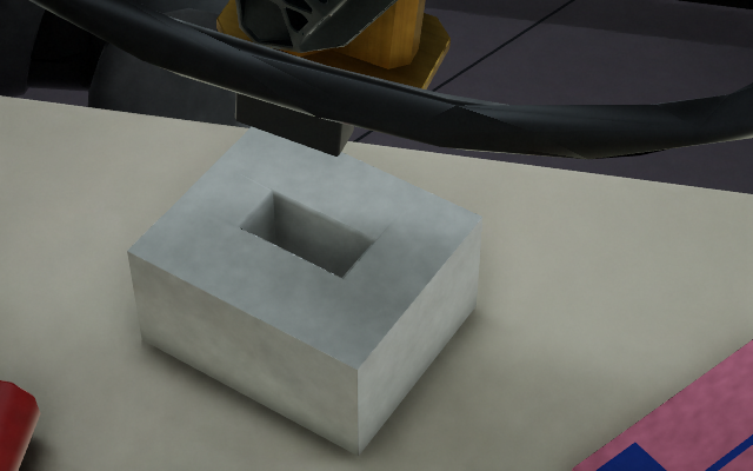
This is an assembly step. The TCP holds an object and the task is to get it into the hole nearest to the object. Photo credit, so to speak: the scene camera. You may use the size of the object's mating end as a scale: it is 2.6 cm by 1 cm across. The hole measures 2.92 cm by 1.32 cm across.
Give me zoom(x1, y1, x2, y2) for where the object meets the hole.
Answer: zoom(130, 50, 390, 310)
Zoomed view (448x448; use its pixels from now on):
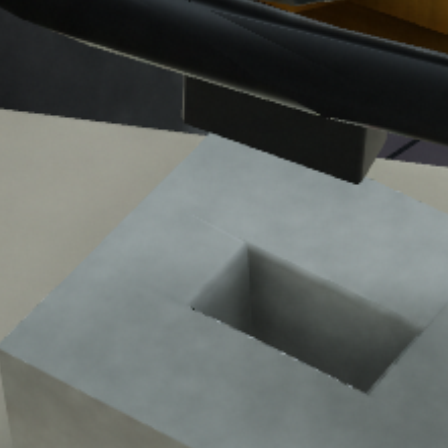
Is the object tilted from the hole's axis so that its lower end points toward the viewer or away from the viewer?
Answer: away
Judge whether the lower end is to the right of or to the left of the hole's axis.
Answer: left
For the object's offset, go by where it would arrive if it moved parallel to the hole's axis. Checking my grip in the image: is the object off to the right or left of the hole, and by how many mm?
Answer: Left, 1.8 mm
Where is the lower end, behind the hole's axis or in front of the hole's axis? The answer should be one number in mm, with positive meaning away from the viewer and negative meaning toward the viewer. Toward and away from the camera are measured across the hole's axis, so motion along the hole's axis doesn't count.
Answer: +4.5
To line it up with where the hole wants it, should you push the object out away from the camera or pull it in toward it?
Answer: Pull in
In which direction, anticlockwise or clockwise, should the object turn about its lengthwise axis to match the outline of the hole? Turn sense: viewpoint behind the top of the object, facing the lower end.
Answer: clockwise
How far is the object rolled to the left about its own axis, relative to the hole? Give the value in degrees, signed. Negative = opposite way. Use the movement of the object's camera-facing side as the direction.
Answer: -11
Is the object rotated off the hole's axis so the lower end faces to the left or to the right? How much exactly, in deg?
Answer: left, 4°
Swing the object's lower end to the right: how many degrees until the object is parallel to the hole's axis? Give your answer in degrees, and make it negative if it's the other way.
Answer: +4
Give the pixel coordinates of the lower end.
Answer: (283,134)
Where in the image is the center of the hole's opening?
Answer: (305,316)
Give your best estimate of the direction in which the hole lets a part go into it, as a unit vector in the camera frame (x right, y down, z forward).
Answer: [0.00, 0.67, 0.74]
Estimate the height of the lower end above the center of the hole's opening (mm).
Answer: 31.1 mm
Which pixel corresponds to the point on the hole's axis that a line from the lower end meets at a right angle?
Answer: (298,157)
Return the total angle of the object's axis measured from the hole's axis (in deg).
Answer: 5°
